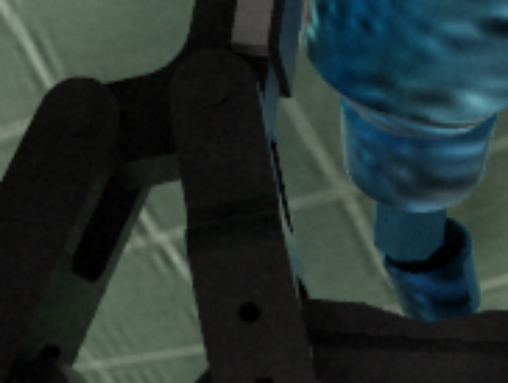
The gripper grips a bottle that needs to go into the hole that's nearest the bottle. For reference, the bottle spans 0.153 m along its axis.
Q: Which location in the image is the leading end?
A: (407, 235)

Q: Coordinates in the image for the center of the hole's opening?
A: (424, 243)

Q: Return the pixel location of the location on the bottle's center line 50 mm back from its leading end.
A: (426, 41)

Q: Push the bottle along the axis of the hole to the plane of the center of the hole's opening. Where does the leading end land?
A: (410, 245)

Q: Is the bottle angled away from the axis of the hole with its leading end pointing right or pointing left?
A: Left

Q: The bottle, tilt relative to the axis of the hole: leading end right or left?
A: Left

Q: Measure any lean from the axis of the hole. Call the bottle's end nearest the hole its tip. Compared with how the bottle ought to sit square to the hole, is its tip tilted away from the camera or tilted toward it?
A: Away from the camera

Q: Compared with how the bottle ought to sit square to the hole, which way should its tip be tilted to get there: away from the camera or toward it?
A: Toward it
